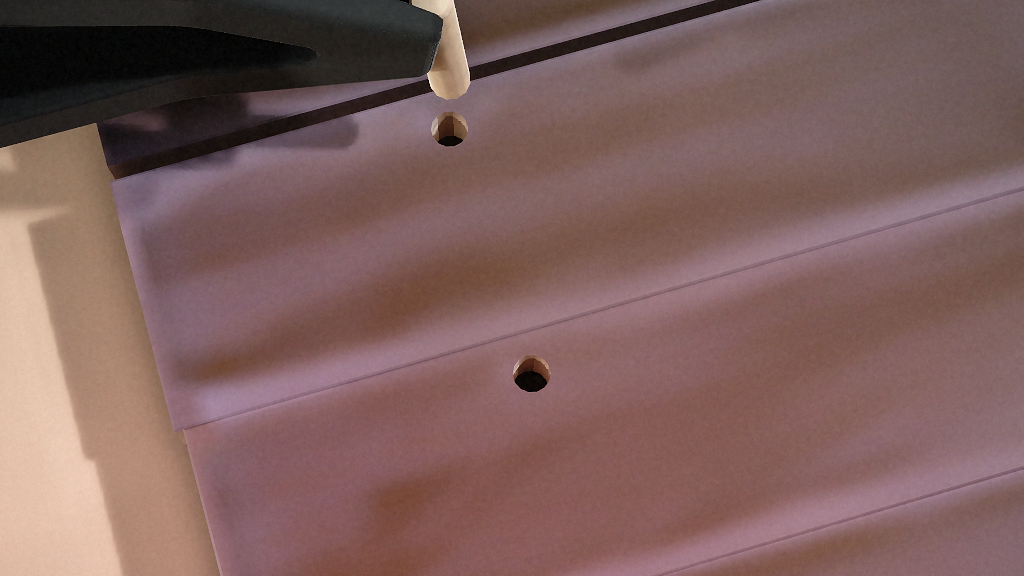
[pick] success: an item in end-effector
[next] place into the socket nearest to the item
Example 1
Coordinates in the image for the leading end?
(450, 82)

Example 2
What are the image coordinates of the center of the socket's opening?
(449, 129)

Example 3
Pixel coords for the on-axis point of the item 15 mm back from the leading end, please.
(441, 43)

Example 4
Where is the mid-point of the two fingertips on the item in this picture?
(443, 22)

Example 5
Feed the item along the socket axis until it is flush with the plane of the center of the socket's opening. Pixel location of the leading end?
(453, 128)

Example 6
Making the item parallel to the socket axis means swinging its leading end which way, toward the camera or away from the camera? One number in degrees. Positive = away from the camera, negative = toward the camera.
2.0

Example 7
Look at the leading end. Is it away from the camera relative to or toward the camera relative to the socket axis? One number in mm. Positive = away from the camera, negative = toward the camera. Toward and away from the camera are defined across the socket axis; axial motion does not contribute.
0.0
